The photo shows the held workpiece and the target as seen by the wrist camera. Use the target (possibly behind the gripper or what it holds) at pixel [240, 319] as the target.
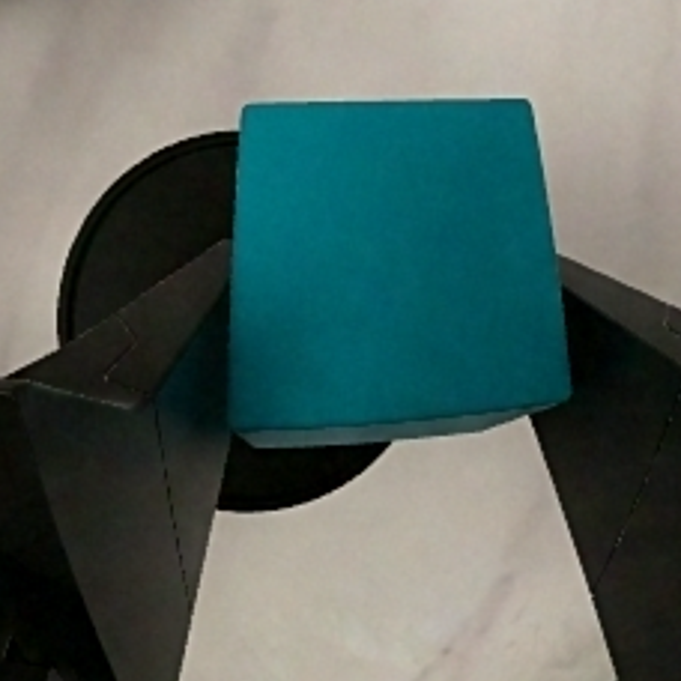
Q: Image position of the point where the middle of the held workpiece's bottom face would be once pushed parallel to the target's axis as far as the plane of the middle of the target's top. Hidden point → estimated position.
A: [353, 318]

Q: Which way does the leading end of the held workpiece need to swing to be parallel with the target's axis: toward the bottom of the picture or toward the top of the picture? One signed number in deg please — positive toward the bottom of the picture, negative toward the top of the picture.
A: -16

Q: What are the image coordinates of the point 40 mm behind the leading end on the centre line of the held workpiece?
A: [409, 244]

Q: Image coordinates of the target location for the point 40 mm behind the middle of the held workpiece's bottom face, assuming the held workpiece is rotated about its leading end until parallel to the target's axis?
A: [407, 334]

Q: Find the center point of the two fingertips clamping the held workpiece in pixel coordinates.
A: [363, 271]

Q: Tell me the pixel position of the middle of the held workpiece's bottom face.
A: [369, 323]
